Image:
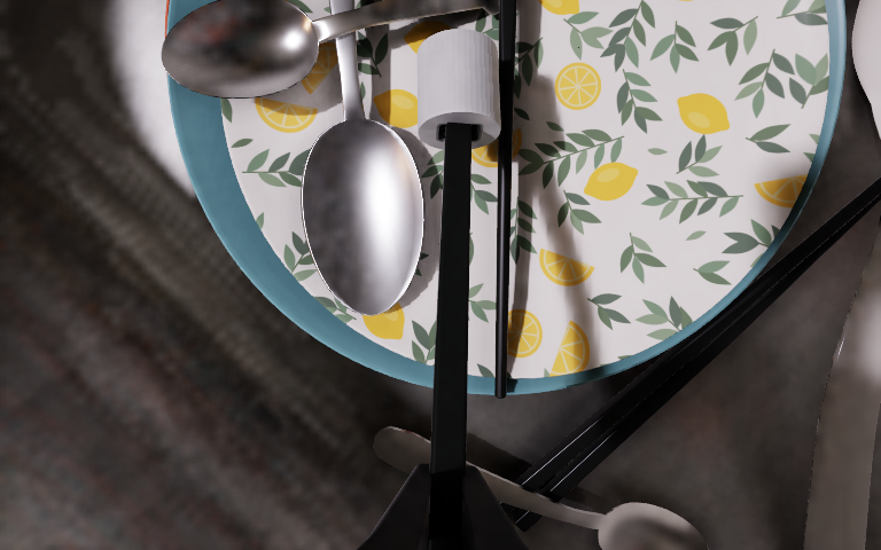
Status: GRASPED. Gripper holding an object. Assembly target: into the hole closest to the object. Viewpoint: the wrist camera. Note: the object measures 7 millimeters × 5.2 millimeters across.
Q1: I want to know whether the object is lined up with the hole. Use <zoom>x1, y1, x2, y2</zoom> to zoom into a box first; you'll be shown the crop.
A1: <zoom>360, 60, 520, 220</zoom>
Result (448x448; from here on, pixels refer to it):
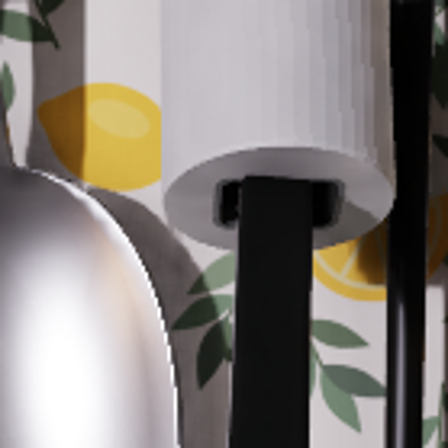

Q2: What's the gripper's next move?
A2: Tilt the object's tail end 3 deg right and 14 deg to the far side, pivoting on its leading end. Twist it 2 deg counterclockwise, as seen from its tail end. Shift the object 4 mm to the far side. Then push it straight in.

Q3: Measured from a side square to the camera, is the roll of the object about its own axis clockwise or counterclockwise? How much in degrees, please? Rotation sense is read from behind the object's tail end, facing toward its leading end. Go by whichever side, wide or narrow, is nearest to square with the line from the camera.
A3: 5 deg clockwise
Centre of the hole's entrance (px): [278, 204]
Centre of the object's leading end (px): [275, 191]
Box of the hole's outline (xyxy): [219, 180, 340, 226]
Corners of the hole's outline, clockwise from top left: [222, 180], [340, 181], [330, 226], [219, 226]
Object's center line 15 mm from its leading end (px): [271, 317]
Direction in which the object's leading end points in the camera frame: [0.04, -0.90, 0.43]

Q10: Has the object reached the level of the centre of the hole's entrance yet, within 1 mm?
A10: Yes
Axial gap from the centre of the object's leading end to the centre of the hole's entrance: 1 mm
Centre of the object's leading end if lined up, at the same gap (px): [278, 211]
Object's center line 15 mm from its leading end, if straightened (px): [279, 336]
